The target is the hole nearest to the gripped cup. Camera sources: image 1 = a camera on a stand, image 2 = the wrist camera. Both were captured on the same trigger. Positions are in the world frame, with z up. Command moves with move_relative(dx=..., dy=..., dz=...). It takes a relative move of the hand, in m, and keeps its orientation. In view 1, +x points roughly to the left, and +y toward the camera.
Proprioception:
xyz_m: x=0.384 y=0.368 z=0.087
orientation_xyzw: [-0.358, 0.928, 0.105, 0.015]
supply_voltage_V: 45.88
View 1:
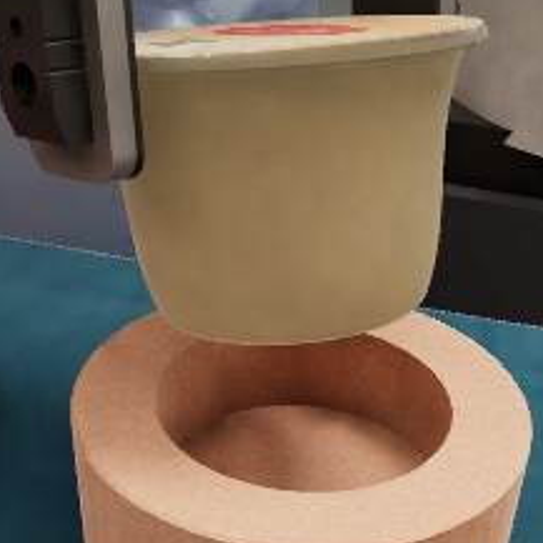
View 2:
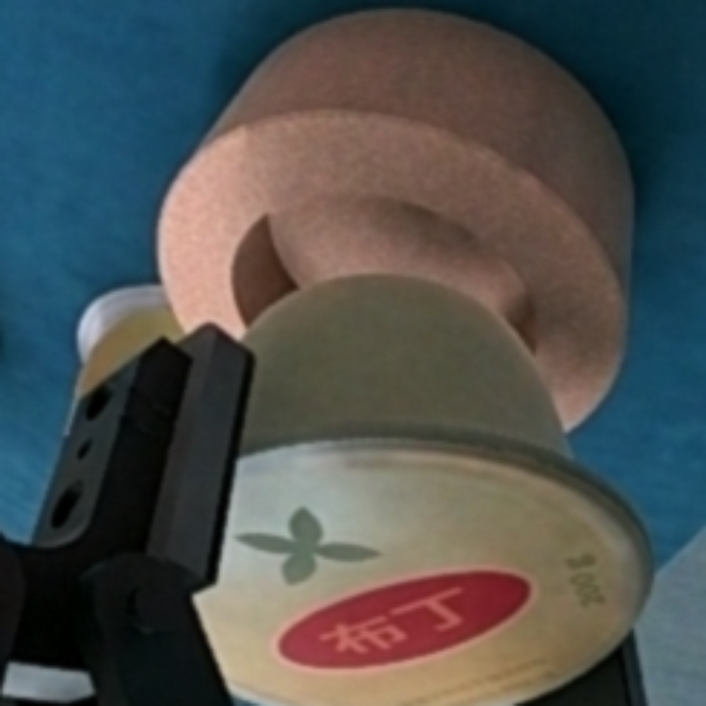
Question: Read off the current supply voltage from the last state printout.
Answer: 45.88 V

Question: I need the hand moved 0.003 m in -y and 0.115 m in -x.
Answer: move_relative(dx=-0.115, dy=-0.003, dz=0.000)
